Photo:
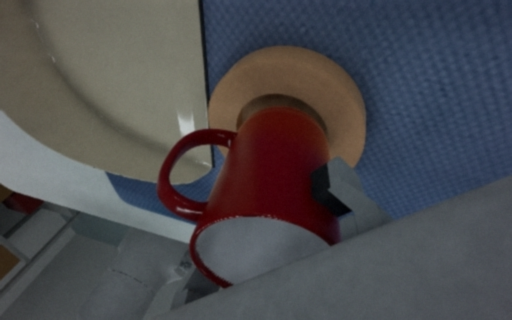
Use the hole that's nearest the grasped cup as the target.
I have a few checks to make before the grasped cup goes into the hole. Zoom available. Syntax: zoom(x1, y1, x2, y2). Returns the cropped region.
zoom(130, 0, 430, 300)
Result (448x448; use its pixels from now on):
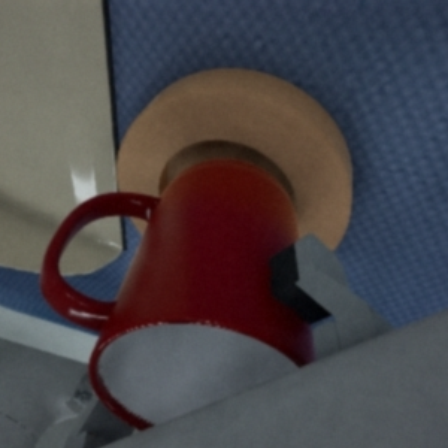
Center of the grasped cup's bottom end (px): (225, 215)
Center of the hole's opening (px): (224, 204)
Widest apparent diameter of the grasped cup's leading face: 129 px
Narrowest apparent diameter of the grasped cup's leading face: 105 px
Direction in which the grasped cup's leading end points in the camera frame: [0.15, -0.62, 0.77]
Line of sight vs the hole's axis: 39°
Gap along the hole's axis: 9 mm
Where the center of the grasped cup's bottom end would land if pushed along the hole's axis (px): (230, 204)
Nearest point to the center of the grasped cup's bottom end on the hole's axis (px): (220, 214)

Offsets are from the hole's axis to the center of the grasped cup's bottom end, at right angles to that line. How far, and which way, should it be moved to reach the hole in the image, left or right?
3 mm left

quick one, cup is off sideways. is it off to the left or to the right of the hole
to the right

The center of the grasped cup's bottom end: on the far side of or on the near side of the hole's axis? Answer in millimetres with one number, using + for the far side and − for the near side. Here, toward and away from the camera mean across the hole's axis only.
-1

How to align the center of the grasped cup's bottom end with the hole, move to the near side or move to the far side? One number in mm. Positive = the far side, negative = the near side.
+1

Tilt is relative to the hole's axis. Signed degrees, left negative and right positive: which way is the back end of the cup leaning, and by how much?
+8°

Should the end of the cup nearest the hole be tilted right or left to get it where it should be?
right

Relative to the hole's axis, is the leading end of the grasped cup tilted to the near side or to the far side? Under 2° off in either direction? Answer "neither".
Far side

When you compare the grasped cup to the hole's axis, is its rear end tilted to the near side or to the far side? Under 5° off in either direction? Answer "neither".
Near side
